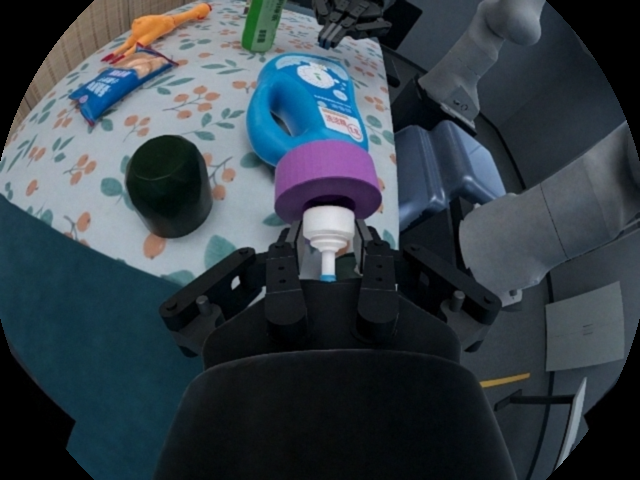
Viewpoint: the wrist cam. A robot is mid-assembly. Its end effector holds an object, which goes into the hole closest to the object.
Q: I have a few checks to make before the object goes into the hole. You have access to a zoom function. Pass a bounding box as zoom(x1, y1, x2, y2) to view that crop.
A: zoom(250, 160, 390, 300)
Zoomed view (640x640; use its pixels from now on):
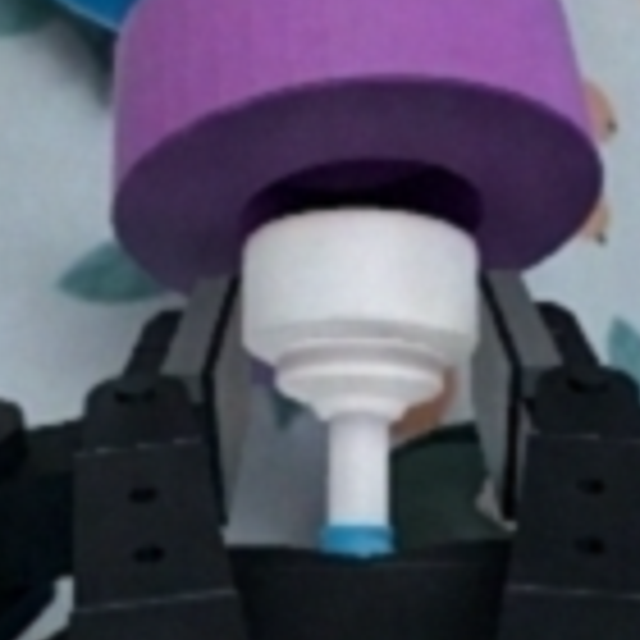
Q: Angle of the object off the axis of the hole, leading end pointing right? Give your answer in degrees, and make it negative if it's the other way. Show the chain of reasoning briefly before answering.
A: Leading end at (360, 250)
30 mm back along its center line: (359, 447)
If it were straight, that would be at (380, 441)
The difference has a component of 21.6 px left
At about 7.0 px/mm, that's 21.6 / 7.0 = 3.1 mm
Its back end leans asin(3.1 / 30) = 6° that way, so its leading end points right
Answer: 6
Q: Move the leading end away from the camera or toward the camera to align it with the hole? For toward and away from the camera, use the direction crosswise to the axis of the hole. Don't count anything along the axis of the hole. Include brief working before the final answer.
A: Leading end at (360, 250), hole at (360, 223)
Gap along the axis ≈ 2.9 mm
Pushed straight in, it lands at (358, 233)
Its miss has a component of 10.3 px away from the camera
Scale that way ≈ 3.03 px/mm
Offset = 10.3 / 3.03 = 3.4 mm
Answer: Toward
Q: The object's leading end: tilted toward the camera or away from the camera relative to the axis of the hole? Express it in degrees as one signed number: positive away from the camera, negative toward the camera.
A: -6
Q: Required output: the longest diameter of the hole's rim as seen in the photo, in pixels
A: 249 px
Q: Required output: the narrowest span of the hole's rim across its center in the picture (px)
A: 116 px
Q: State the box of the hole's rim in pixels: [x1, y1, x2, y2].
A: [235, 157, 484, 276]
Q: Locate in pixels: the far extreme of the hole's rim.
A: (365, 275)
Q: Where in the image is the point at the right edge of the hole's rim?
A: (484, 210)
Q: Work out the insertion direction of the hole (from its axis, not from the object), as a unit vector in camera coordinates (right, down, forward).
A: [-0.08, -0.94, 0.34]
